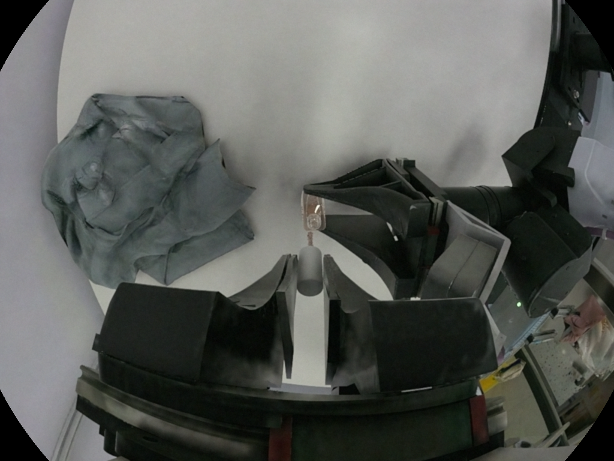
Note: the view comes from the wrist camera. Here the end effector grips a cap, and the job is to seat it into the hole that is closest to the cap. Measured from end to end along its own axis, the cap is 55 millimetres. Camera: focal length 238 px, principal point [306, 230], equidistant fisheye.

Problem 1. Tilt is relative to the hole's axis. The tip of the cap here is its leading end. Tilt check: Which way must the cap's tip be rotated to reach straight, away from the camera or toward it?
The tip must be rotated 4° away from the camera.

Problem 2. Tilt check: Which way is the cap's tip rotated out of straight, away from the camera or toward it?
The tip is rotated 4° toward the camera.

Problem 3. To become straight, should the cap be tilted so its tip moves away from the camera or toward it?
It should be tilted so its tip moves away from the camera.

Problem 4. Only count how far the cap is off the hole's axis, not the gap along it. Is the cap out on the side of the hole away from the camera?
No

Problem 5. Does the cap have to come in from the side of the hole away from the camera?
No

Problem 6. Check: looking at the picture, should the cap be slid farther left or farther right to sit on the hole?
Farther right
